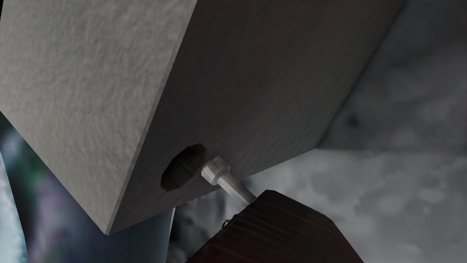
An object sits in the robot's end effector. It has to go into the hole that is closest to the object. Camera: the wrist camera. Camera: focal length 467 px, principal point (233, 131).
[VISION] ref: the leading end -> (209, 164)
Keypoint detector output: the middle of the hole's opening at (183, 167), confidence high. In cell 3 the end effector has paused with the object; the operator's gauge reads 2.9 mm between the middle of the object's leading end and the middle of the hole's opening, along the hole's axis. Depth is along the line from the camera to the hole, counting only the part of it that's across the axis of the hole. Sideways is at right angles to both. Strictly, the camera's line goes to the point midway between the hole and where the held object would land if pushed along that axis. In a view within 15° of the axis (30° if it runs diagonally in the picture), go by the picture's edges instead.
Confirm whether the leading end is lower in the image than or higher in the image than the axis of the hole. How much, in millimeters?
higher, 3 mm
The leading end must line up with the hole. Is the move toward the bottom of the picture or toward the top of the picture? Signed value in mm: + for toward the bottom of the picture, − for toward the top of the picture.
3
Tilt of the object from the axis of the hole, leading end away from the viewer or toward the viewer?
toward
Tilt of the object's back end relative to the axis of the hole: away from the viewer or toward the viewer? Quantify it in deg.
away, 8.2°
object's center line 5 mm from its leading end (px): (231, 185)
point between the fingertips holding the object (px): (282, 237)
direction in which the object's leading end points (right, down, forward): [-0.72, -0.63, 0.28]
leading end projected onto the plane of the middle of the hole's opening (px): (196, 153)
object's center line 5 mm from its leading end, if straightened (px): (230, 184)
